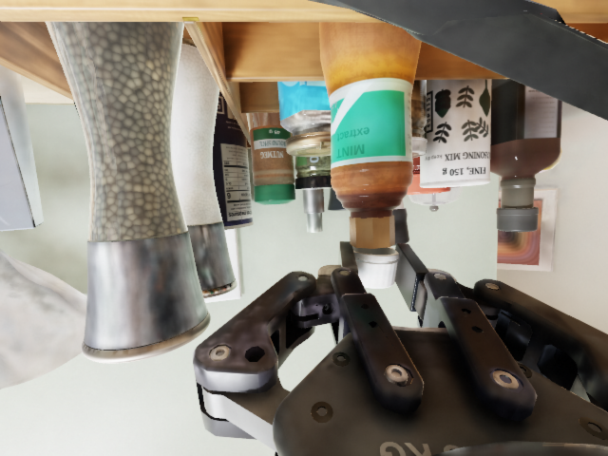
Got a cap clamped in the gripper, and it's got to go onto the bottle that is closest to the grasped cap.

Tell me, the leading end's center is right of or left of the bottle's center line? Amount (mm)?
right, 0.2 mm
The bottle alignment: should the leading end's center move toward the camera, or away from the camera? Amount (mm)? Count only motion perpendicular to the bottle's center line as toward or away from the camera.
Unclear from this view: somewhere between 10.0 mm toward and 5.0 mm away. I'd look again from closer, or from another side.
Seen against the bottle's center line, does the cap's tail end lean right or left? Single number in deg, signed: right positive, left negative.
-6
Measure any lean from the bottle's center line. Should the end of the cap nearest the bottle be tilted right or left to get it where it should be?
left
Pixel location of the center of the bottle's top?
(372,244)
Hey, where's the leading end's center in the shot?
(372,249)
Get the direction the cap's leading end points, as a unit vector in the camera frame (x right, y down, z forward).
[0.04, -0.99, -0.15]
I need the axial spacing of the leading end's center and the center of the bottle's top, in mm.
3.8 mm
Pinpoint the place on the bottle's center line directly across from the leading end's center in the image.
(372,251)
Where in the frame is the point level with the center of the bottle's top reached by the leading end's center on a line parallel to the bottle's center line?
(372,243)
